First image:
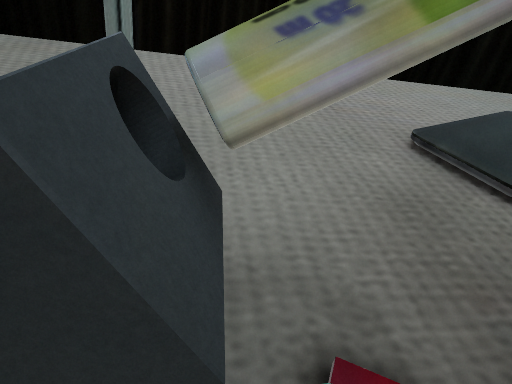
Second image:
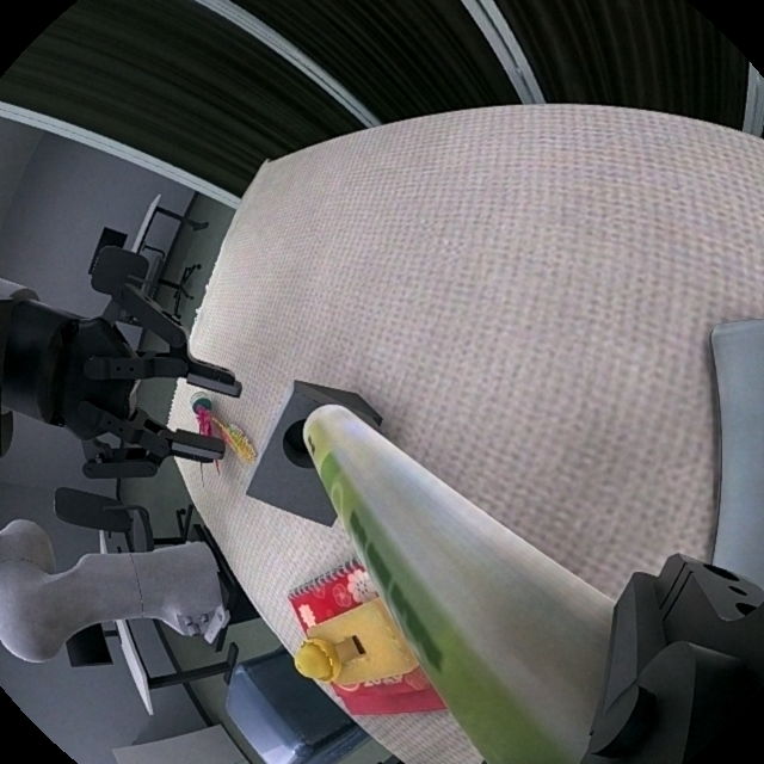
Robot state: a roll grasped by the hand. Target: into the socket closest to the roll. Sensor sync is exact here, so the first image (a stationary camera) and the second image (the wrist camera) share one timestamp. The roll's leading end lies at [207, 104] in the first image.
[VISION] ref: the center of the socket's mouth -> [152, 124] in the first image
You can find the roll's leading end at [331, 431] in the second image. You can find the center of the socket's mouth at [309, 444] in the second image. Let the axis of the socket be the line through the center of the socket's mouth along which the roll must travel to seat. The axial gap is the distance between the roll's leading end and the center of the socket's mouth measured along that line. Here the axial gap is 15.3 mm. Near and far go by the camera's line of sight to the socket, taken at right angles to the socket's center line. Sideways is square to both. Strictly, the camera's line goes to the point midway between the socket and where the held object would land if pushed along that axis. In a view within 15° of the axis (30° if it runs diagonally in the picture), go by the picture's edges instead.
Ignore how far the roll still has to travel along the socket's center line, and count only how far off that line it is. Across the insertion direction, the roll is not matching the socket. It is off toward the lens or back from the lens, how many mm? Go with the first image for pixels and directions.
Back from the lens, 20.1 mm.
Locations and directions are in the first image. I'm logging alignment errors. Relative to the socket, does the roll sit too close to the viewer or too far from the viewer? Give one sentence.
It sits too far from the viewer.
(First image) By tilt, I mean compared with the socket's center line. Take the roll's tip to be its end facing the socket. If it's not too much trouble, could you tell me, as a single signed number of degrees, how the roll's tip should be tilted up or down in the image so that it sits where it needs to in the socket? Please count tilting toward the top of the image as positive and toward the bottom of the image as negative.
-2°
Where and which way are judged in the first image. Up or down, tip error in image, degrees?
Up 2°
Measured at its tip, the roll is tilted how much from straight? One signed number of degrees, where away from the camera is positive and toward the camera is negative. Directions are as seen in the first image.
-6°
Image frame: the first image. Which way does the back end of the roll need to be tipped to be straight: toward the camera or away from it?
The back end needs to be tipped toward the camera.
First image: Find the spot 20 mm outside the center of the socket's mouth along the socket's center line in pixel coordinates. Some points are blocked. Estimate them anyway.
[208, 95]
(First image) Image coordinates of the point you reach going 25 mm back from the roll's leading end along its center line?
[270, 74]
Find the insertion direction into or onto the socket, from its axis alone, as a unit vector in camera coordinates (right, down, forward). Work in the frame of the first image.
[-0.90, 0.42, 0.14]
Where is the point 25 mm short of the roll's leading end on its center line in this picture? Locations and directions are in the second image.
[339, 442]
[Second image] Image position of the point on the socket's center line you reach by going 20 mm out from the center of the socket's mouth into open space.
[310, 454]
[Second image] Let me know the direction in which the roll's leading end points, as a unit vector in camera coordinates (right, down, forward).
[-0.34, -0.11, 0.93]
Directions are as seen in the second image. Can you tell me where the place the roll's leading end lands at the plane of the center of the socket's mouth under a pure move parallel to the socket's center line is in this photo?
[328, 425]
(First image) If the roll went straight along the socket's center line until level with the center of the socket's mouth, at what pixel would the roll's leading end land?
[170, 123]
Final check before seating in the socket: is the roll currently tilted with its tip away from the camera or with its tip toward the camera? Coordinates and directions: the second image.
It is tilted with its tip 2° away from the camera.
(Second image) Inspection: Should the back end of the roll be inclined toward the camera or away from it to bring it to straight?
The back end should be inclined 2° away from the camera.
